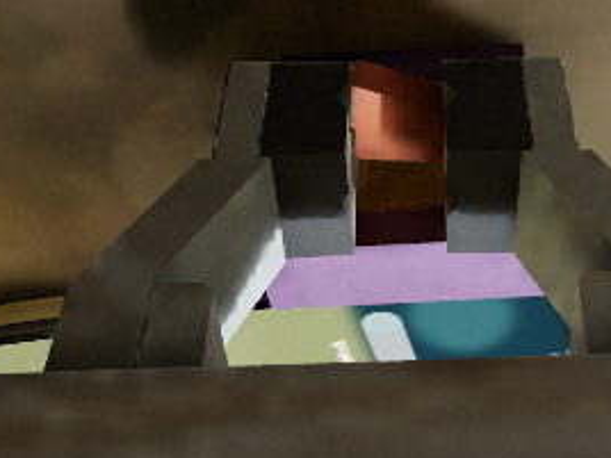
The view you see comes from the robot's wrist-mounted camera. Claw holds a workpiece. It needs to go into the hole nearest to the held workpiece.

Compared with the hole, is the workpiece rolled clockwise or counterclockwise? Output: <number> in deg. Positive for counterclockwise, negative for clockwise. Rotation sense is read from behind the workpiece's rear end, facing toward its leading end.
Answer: -7.4
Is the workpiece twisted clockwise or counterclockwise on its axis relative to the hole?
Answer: Clockwise
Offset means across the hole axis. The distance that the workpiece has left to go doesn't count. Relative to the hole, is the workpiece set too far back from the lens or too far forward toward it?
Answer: Too far back from the lens, 2 mm.
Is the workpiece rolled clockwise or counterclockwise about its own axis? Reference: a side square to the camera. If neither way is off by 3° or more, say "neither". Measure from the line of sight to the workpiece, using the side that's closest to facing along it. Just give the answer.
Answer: Clockwise
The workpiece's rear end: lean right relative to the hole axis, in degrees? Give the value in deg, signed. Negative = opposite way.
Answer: -0.6
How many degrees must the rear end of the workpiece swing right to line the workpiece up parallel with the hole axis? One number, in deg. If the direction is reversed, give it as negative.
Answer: 0.6
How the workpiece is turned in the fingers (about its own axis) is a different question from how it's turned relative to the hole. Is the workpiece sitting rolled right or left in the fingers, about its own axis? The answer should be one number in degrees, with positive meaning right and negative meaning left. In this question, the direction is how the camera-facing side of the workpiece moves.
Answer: -7.8
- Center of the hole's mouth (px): (417, 168)
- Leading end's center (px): (401, 147)
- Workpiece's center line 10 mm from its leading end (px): (394, 95)
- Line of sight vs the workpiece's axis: 40.5°
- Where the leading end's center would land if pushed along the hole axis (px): (402, 158)
